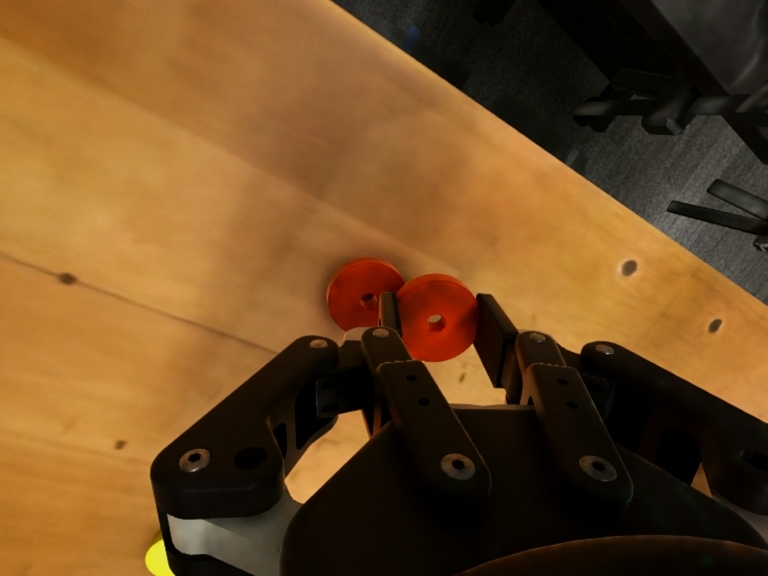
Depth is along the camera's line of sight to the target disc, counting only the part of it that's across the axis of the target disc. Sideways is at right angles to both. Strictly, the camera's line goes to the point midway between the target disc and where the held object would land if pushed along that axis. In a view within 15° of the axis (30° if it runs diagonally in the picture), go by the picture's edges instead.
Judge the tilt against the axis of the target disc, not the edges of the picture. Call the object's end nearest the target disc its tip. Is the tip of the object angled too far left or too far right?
Too far right

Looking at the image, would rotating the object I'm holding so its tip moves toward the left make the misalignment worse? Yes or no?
No

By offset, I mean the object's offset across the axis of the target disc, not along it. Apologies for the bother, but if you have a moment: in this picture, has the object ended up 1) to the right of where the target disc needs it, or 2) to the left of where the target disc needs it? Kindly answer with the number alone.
1

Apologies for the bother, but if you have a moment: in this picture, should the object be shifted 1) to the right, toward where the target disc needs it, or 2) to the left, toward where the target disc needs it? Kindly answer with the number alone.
2

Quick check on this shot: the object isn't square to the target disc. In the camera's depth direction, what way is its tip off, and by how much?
Away from the camera, 5°

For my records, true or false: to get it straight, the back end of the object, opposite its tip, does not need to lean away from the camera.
False

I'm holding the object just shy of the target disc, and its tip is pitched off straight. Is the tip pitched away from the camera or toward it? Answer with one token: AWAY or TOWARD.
AWAY
